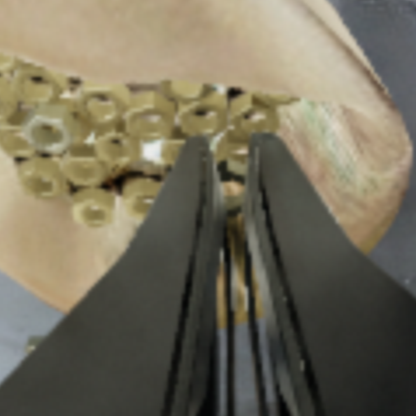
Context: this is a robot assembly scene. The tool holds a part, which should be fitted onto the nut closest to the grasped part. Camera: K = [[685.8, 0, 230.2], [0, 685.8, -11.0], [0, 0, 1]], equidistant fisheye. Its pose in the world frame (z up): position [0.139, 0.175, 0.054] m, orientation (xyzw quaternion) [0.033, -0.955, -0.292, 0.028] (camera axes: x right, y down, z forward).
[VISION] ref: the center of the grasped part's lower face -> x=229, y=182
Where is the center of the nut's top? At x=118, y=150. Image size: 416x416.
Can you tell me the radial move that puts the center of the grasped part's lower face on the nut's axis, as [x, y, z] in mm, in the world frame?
[18.2, 5.7, 0.0]
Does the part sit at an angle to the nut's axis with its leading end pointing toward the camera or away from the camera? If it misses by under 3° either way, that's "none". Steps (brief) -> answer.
Leading end at x=229, y=182
10 mm back along its center line: x=231, y=219
If it were straight, that would be at x=231, y=234
The difference has a component of 12.6 px toward the camera
At about 4.11 px/mm, that's 12.6 / 4.11 = 3.1 mm
Its tail end leans asin(3.1 / 10) = 18° that way, so its leading end points away from the camera
So: away
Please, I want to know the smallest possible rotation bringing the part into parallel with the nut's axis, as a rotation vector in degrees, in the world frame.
[-18, -1, 0]
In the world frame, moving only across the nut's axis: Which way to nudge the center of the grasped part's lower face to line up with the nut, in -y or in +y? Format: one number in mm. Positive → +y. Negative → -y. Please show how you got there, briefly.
Move right ≈ -18.1 mm, along [-1.00, 0.01, 0.00]
Move away from the camera ≈ 5.8 mm, along [0.01, 1.00, 0.00]
y: -18.1 × 0.01 + 5.8 × 1.0 = 5.6 mm
So: +5.6
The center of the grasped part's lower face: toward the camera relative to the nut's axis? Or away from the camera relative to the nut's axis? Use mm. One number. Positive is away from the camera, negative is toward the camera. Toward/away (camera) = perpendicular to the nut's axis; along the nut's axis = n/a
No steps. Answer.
-5.8
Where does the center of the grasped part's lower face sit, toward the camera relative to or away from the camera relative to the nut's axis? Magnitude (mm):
5.8 mm toward
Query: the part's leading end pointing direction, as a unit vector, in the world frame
[-0.02, 0.31, -0.95]
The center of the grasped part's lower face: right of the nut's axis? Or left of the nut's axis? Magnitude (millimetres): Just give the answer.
18.1 mm right
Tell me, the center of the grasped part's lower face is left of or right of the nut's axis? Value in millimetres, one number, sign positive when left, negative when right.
-18.1
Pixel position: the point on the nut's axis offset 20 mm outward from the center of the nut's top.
x=107, y=247
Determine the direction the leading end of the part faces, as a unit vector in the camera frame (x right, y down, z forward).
[-0.03, -0.28, 0.96]
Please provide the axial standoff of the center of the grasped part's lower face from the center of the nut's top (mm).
10.9
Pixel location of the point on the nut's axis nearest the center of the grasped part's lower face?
x=112, y=200
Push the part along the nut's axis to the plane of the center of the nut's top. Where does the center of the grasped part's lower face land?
x=227, y=132
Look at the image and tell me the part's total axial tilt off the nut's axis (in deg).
18
